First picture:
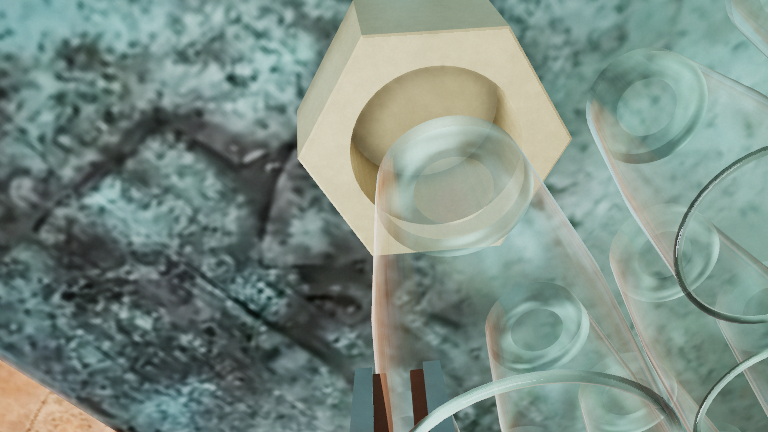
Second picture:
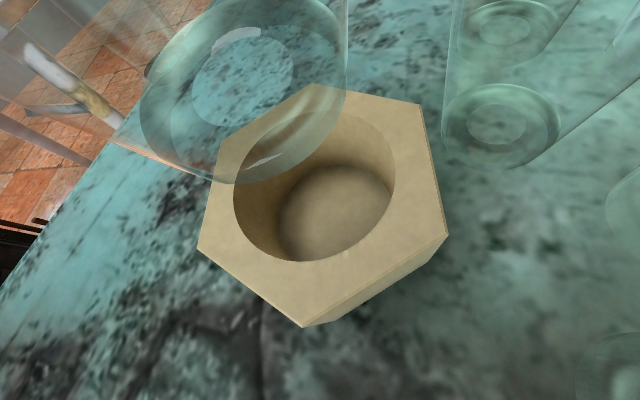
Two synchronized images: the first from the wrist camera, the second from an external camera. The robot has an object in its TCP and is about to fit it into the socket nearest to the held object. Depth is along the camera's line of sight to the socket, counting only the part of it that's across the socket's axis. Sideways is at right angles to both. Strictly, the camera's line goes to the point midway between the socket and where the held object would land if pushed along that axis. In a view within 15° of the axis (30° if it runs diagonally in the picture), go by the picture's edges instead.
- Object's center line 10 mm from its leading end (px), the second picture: (229, 61)
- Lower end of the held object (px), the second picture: (252, 97)
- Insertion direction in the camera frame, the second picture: [0.27, 0.40, 0.88]
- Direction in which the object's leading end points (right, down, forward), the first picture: [-0.10, -0.59, 0.80]
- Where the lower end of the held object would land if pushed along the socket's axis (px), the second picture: (299, 168)
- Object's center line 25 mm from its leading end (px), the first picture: (465, 230)
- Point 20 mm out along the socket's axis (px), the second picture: (285, 141)
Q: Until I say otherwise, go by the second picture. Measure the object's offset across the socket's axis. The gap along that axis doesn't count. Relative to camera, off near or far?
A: Far
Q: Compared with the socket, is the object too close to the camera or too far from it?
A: Too far
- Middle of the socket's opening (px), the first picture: (436, 149)
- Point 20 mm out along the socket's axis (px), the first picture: (446, 175)
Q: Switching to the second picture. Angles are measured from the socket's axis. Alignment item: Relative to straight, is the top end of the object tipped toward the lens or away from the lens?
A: The top end is tipped 7° toward the lens.
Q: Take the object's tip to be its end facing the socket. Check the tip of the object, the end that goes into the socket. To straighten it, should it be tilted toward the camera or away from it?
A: Toward the camera
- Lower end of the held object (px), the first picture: (450, 180)
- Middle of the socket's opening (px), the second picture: (307, 176)
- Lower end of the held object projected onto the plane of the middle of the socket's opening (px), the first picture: (434, 136)
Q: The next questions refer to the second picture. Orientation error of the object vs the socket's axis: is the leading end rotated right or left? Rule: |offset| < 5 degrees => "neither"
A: neither
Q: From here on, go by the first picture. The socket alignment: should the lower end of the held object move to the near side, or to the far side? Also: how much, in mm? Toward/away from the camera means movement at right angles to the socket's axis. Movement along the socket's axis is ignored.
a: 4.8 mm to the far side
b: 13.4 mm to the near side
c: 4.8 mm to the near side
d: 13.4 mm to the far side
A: a
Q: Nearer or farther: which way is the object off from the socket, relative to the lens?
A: Nearer
